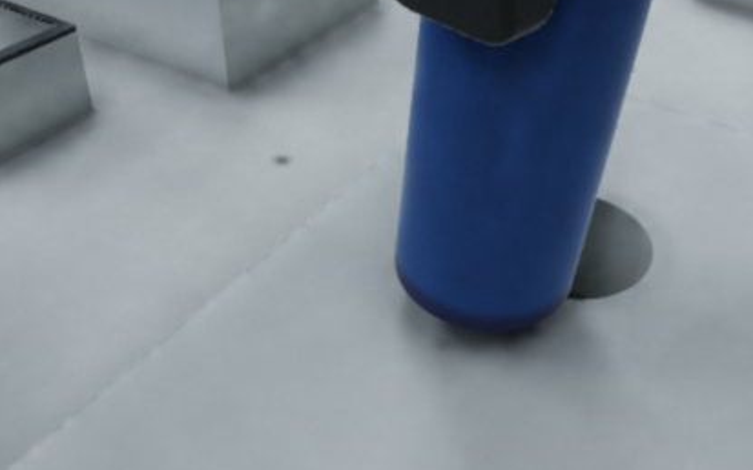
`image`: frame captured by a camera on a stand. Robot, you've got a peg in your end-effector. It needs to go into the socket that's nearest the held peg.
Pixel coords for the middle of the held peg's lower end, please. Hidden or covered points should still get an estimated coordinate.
(484, 266)

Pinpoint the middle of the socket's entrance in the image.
(568, 240)

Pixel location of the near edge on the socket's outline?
(565, 297)

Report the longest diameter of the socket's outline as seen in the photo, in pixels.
169 px

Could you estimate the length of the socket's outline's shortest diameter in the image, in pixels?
105 px

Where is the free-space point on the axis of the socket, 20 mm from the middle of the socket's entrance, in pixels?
(592, 62)

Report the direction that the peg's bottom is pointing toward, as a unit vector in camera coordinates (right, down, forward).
[-0.18, 0.75, 0.63]

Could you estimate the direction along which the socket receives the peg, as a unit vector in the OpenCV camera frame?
[-0.10, 0.81, 0.57]

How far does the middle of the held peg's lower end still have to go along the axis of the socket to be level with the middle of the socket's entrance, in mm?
3 mm

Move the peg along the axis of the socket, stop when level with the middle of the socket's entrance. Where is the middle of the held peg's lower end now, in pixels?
(482, 291)

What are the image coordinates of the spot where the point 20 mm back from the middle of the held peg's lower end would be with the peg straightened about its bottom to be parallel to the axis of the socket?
(498, 69)

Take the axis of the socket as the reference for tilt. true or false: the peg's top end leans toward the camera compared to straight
true

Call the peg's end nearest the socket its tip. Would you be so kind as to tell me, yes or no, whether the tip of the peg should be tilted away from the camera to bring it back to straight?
No

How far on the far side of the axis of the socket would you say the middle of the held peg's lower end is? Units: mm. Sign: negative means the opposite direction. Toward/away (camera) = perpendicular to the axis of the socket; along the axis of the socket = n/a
-9

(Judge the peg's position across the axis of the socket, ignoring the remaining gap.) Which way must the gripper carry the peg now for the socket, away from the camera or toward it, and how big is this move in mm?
Away from the camera, 9 mm.

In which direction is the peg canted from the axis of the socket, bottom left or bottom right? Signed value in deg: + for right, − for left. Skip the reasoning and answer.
-5

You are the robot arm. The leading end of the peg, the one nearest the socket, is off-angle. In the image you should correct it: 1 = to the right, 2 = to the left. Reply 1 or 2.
1
